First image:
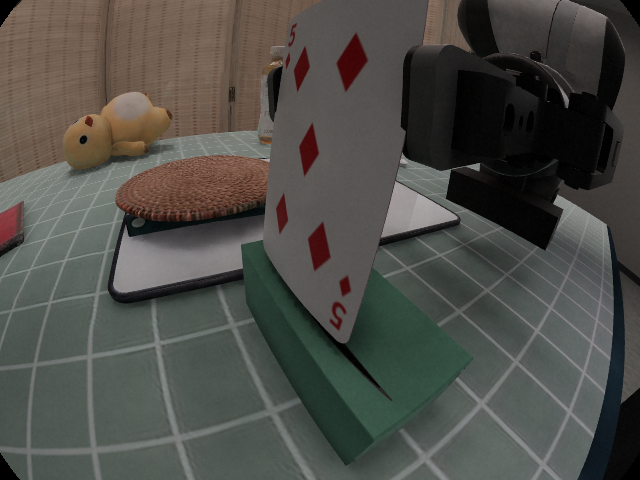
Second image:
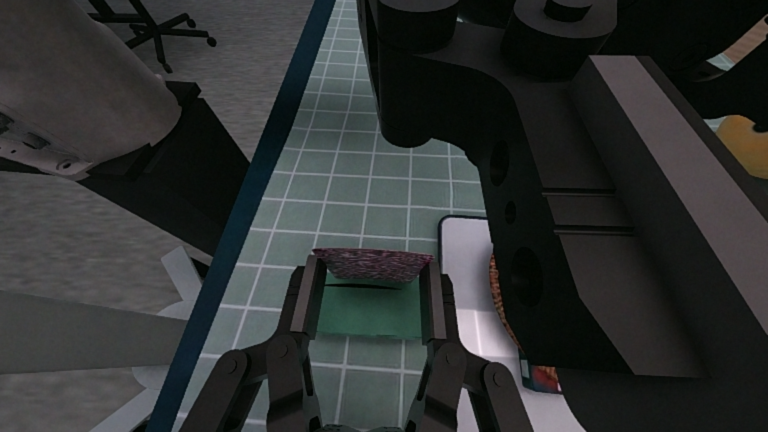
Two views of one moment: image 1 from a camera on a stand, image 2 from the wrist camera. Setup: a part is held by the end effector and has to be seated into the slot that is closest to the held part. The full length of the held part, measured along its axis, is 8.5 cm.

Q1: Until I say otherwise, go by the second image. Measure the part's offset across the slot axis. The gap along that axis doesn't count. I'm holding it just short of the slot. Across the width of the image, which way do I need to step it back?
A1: To the left.

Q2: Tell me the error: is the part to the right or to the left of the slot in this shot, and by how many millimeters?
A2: To the right, 12 millimeters

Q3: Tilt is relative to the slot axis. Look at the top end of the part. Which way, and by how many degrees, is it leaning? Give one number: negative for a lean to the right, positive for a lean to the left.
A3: -3°

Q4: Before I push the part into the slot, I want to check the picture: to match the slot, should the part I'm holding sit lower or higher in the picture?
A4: lower

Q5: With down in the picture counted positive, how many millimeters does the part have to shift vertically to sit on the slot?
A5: 3 mm

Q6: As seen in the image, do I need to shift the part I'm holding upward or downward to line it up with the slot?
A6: downward

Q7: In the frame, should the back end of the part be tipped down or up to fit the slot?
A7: up
